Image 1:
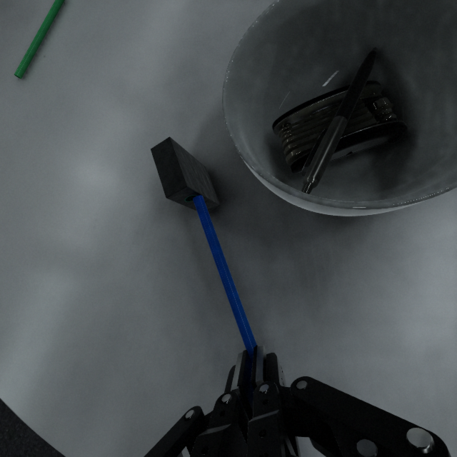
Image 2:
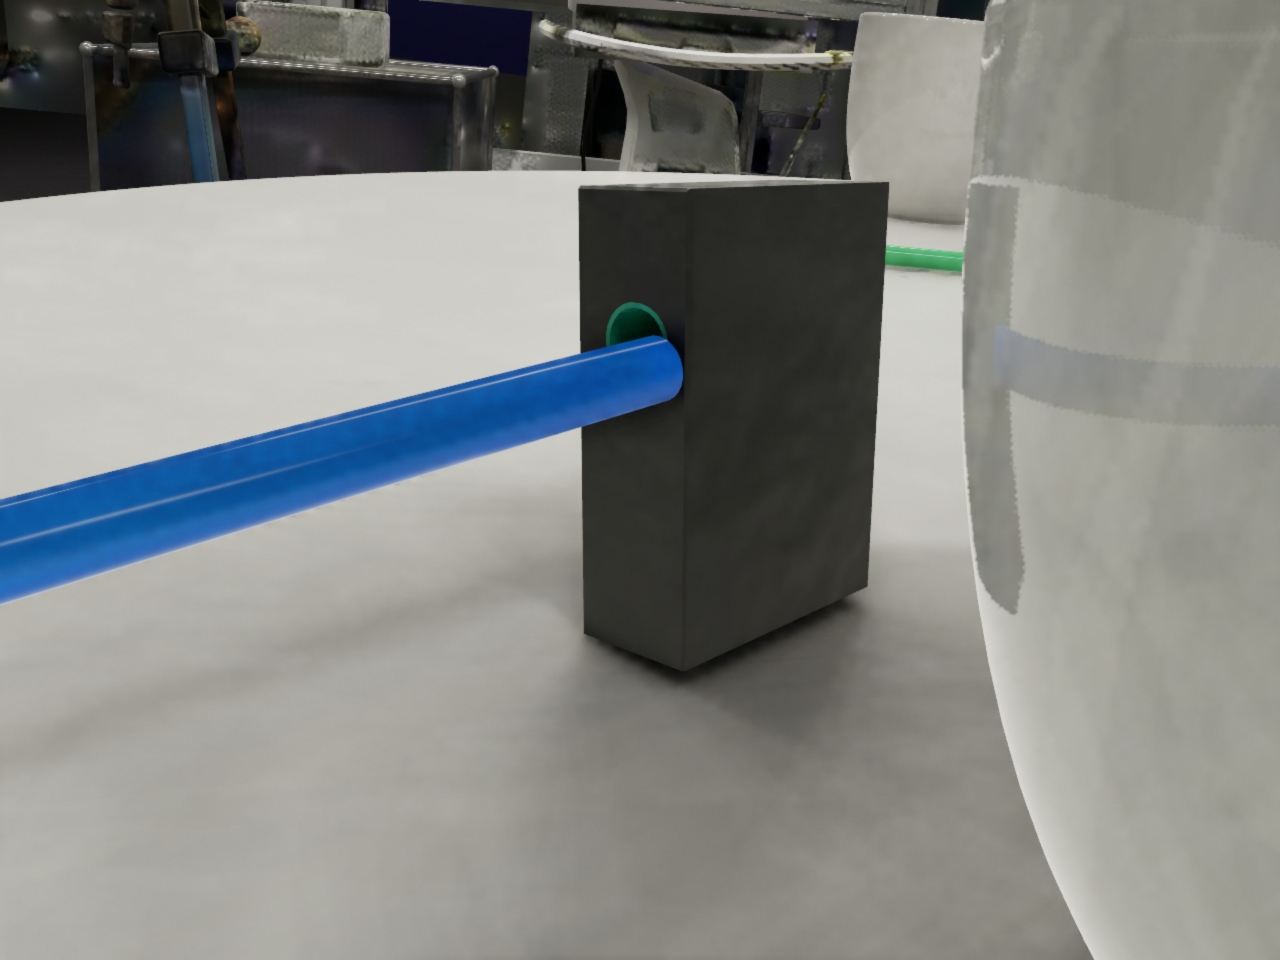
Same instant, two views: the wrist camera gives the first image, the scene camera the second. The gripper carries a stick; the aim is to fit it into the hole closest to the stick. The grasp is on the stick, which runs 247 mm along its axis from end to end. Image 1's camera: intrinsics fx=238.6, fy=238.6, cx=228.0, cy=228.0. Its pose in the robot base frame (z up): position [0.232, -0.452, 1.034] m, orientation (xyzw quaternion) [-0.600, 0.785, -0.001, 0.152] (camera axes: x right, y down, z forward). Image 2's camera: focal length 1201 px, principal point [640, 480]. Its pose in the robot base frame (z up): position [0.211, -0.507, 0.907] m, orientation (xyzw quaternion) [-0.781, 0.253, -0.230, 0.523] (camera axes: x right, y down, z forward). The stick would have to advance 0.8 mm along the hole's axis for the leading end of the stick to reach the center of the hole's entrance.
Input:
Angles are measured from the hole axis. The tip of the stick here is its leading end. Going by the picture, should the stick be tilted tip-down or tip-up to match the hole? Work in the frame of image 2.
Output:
tip-down
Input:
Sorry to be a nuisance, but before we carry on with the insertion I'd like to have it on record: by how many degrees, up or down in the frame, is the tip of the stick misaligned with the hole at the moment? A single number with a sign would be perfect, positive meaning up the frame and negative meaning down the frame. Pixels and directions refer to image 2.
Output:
+3.7°
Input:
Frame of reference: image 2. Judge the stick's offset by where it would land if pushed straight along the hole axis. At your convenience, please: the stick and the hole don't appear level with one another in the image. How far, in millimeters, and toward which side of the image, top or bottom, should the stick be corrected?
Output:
Toward the top, 3.4 mm
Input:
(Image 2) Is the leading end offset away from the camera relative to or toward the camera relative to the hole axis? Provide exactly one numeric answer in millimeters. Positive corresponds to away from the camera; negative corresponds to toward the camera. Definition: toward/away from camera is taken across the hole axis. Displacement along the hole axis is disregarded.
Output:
-3.7
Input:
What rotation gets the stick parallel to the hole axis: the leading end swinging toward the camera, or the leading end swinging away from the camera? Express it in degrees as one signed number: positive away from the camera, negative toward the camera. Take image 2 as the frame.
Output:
2.1
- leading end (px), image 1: [197, 197]
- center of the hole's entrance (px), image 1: [191, 198]
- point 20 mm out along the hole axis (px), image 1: [199, 221]
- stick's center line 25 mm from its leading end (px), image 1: [208, 227]
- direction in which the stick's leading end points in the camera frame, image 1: [-0.35, -0.92, 0.19]
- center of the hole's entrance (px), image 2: [636, 343]
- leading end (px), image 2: [658, 368]
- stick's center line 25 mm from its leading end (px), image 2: [495, 414]
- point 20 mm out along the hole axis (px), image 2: [512, 364]
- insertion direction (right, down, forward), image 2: [0.68, -0.19, 0.70]
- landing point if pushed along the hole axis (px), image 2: [662, 367]
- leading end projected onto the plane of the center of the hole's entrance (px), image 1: [197, 196]
